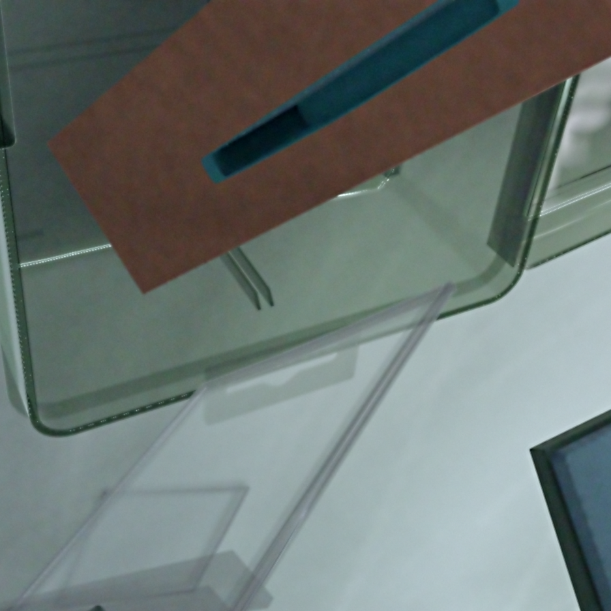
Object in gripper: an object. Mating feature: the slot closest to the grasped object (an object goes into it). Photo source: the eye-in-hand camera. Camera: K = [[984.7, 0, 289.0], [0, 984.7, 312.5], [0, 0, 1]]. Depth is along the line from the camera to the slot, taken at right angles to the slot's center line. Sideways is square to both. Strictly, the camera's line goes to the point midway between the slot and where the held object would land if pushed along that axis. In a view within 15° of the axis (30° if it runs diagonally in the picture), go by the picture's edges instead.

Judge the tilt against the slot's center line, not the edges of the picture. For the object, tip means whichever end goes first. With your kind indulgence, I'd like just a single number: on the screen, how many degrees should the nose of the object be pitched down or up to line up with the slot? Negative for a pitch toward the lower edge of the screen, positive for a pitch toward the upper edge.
-9°
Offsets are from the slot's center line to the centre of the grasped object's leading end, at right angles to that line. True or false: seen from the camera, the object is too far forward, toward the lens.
False
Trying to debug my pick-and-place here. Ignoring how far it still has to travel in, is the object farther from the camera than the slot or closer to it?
Farther
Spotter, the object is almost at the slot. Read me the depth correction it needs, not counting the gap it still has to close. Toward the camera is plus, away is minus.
+22.6 mm
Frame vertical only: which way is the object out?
Toward the bottom
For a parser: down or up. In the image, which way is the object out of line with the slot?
down
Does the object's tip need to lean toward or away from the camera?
It needs to lean toward the camera.
